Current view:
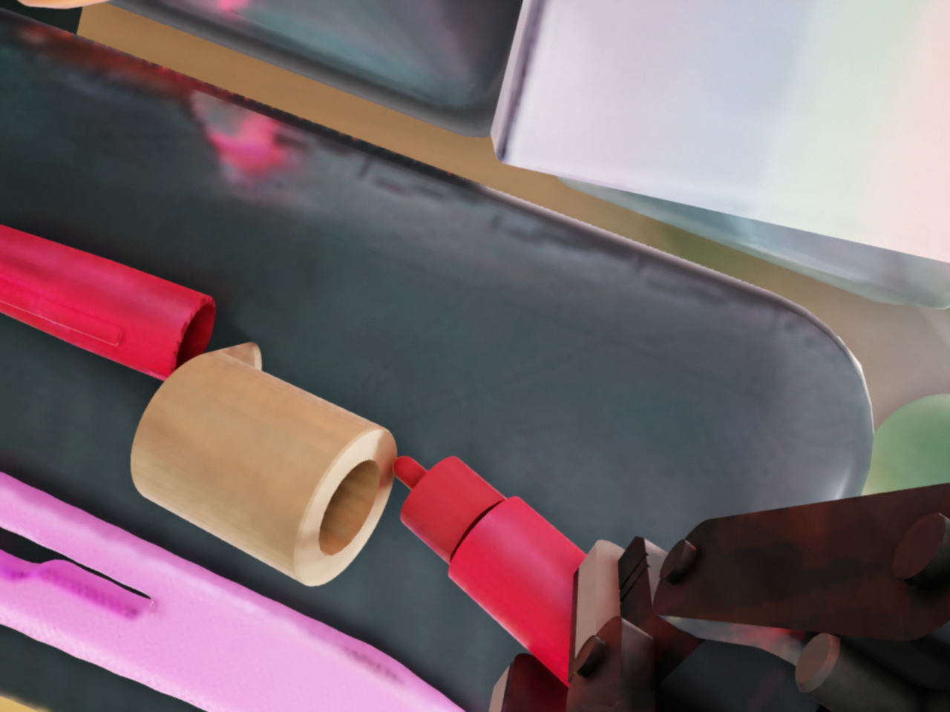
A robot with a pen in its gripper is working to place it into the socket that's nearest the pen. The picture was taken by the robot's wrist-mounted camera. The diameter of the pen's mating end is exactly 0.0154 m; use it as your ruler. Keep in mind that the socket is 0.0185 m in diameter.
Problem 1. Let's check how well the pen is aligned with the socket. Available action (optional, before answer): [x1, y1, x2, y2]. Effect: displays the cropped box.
[220, 212, 720, 712]
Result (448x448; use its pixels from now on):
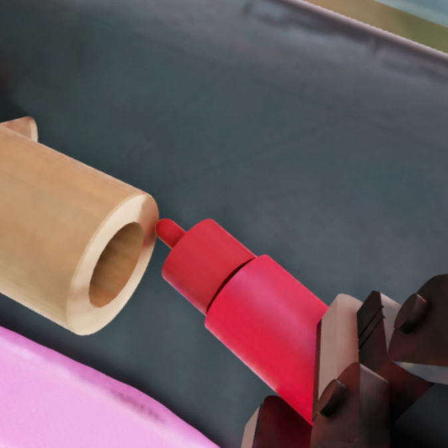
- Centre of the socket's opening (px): [117, 264]
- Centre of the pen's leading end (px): [158, 222]
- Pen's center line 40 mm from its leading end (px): [305, 352]
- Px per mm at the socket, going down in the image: 5.2
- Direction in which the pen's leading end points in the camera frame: [-0.72, -0.57, 0.39]
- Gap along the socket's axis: 0.06 cm
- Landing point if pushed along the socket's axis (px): [155, 221]
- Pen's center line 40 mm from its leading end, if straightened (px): [334, 306]
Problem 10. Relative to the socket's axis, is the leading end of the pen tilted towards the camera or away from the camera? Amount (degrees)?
Away, 1°
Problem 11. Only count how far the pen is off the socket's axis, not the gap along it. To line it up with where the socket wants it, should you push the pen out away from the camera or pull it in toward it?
Pull in
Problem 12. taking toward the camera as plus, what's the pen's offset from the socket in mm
-7.9 mm
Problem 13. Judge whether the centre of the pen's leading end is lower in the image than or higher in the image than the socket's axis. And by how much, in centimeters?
Higher, 1.11 cm
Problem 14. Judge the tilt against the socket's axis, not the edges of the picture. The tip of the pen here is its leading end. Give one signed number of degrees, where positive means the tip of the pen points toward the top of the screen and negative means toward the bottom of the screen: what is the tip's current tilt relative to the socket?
15
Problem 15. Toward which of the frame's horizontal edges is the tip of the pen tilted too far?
Toward the top edge
